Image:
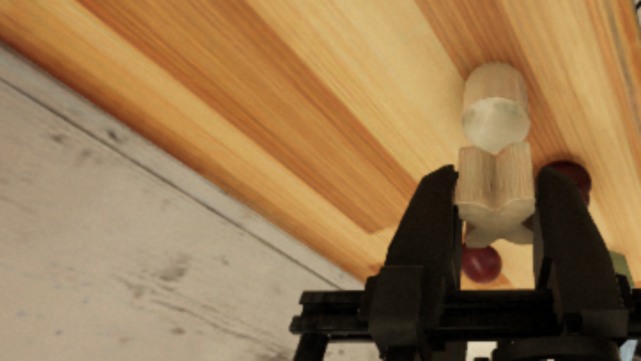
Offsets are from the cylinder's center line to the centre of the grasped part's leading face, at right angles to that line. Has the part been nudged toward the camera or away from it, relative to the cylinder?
Toward it
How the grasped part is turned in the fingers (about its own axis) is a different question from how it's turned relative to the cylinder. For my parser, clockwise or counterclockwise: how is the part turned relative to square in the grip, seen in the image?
counterclockwise
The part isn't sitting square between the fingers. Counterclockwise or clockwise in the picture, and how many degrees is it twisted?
Counterclockwise, 7°
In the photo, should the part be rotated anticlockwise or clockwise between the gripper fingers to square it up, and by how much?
It should be rotated 7° clockwise between the fingers.
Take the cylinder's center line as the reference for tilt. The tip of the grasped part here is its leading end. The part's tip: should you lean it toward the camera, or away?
away
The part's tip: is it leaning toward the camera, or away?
toward
